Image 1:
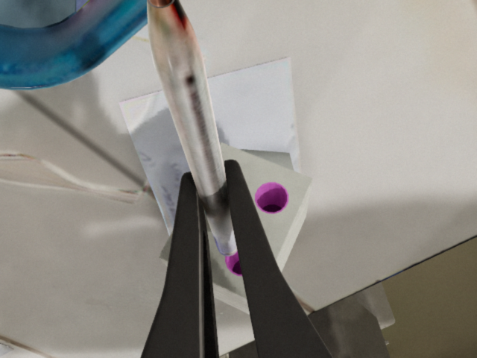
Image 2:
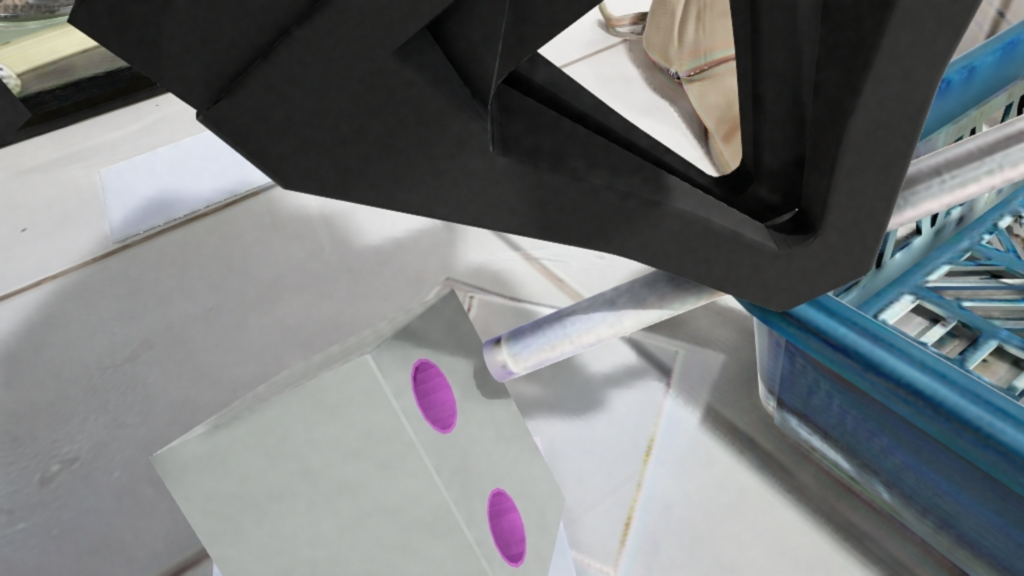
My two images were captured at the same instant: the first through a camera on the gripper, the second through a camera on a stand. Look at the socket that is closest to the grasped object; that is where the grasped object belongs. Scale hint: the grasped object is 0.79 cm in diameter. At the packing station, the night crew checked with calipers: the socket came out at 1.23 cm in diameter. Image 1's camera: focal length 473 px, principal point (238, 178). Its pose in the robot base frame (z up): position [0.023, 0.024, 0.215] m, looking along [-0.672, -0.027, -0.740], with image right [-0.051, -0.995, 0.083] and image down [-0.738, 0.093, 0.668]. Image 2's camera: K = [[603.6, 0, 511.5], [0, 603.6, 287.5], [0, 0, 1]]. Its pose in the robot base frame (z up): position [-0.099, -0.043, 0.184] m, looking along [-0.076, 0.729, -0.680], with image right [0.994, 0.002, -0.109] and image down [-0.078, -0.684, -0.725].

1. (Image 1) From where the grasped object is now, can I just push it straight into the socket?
Not yet. Shift the grasped object 4.7 mm right and 2.2 mm down in the image. Then guide it straight in.
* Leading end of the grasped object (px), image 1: (228, 245)
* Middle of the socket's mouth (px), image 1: (242, 258)
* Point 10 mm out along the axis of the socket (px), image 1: (241, 251)
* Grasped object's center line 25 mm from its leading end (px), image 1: (222, 223)
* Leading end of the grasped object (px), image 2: (494, 361)
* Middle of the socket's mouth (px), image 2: (435, 395)
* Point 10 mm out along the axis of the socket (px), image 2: (484, 374)
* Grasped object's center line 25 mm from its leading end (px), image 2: (626, 307)
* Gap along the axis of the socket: 10.5 mm
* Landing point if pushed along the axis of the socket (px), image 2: (444, 383)
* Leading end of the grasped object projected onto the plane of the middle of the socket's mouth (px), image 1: (230, 253)
